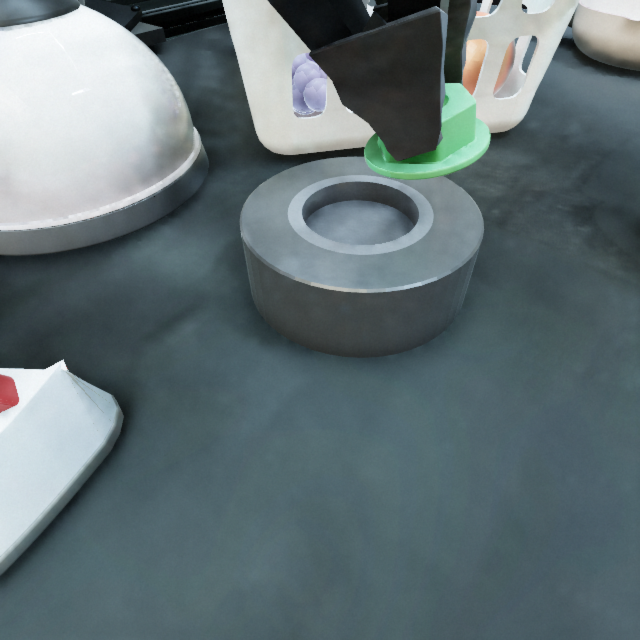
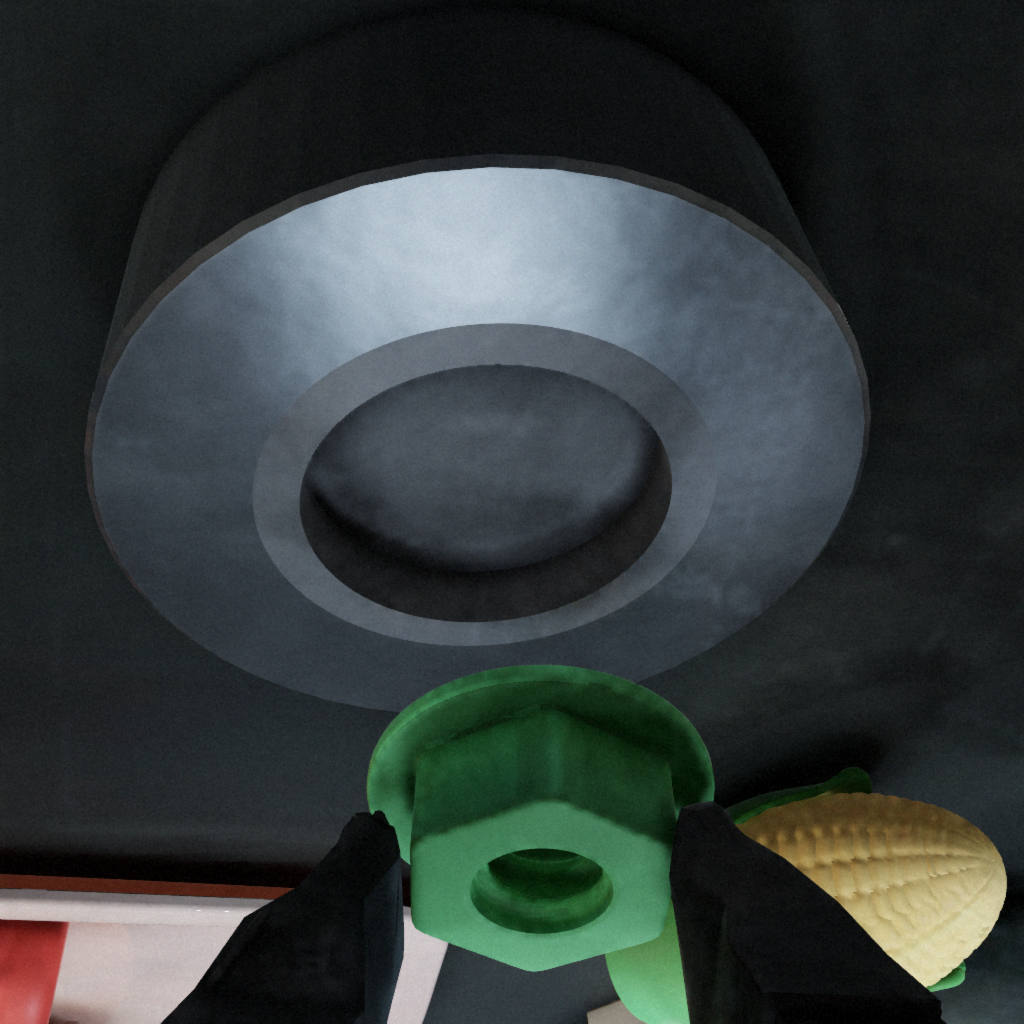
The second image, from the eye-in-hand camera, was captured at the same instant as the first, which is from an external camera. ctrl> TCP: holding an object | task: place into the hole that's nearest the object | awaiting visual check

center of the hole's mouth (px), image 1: (360, 210)
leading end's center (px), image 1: (425, 147)
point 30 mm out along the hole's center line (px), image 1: (365, 115)
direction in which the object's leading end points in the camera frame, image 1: [0.22, 0.66, 0.71]
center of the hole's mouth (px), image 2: (488, 509)
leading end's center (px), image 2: (539, 784)
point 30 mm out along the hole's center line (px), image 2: (514, 769)
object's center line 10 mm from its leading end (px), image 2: (541, 869)
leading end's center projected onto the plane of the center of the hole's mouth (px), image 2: (519, 609)
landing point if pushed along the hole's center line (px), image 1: (414, 215)
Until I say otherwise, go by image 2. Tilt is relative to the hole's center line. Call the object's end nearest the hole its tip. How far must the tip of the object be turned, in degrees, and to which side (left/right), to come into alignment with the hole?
5 degrees, left
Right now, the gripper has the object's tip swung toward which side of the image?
Right
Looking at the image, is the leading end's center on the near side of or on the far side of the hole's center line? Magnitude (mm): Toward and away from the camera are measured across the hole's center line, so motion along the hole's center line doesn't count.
far side, 17 mm
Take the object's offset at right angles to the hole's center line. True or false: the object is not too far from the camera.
False
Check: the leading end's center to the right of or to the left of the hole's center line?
right
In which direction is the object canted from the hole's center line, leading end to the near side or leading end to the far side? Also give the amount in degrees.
far side, 11 degrees
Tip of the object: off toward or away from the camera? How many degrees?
Away, 11°
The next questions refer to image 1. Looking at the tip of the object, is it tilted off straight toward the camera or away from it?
Away
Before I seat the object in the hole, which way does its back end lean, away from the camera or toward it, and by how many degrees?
Toward the camera, by 3 degrees.
